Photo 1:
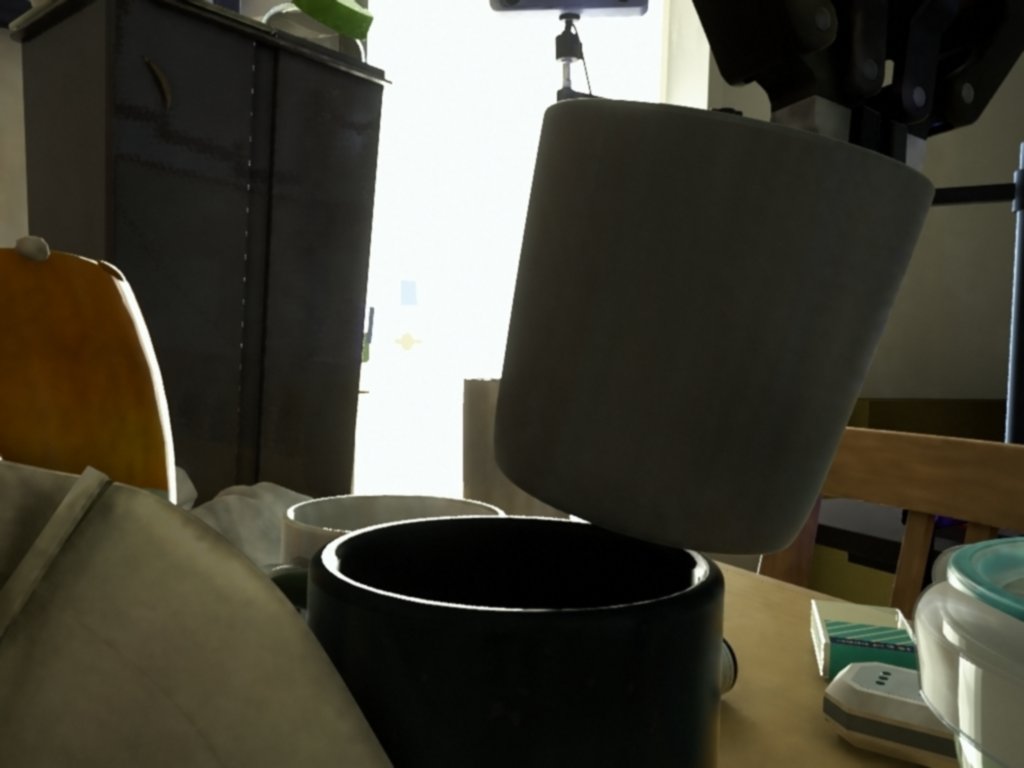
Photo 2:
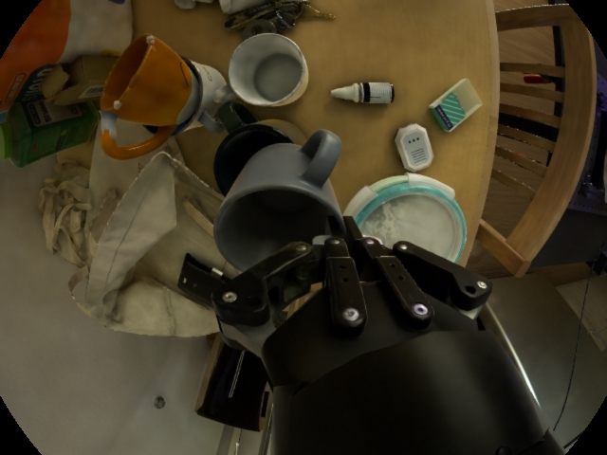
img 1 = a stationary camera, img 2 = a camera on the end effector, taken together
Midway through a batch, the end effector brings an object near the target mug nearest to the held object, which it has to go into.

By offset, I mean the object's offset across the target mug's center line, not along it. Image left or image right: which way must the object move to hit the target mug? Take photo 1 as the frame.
Image left
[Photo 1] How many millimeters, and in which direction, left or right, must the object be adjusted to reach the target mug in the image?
29 mm, left
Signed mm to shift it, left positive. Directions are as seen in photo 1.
29 mm
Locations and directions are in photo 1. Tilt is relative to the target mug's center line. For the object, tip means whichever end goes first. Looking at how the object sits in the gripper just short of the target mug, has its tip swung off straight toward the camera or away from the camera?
Its tip has swung 7° away from the camera.
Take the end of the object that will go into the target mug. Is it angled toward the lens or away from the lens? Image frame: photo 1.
Away from the lens
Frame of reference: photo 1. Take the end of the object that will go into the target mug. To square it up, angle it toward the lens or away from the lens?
Toward the lens
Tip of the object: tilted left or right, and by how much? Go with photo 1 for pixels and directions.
Left by 12°
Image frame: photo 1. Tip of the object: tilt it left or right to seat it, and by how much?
Right by 12°
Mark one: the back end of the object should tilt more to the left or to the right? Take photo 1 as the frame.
left
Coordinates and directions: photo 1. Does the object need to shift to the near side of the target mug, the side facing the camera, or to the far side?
near
